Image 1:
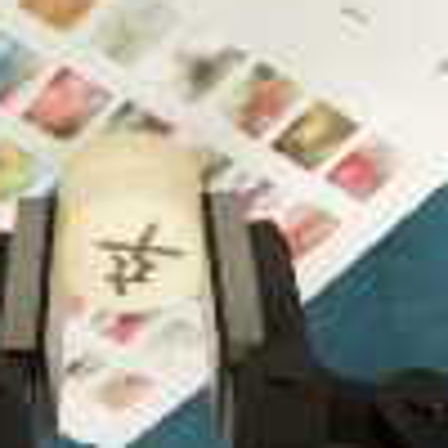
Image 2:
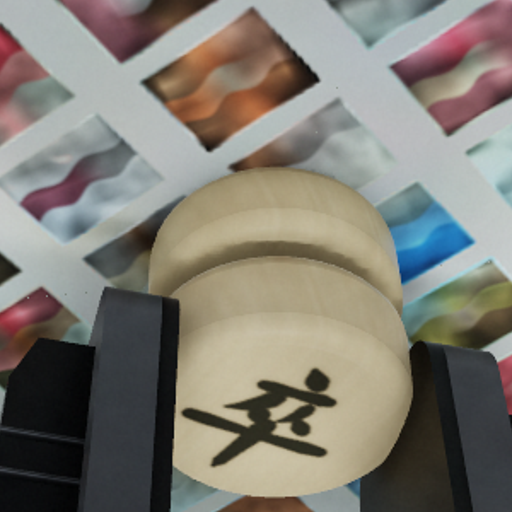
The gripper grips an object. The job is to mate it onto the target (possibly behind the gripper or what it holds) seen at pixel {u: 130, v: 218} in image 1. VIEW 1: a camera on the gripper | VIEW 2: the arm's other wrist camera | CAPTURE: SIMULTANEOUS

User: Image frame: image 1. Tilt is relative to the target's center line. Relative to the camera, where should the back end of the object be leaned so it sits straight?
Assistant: Away from the camera

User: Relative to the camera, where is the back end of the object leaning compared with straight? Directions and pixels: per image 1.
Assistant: Toward the camera
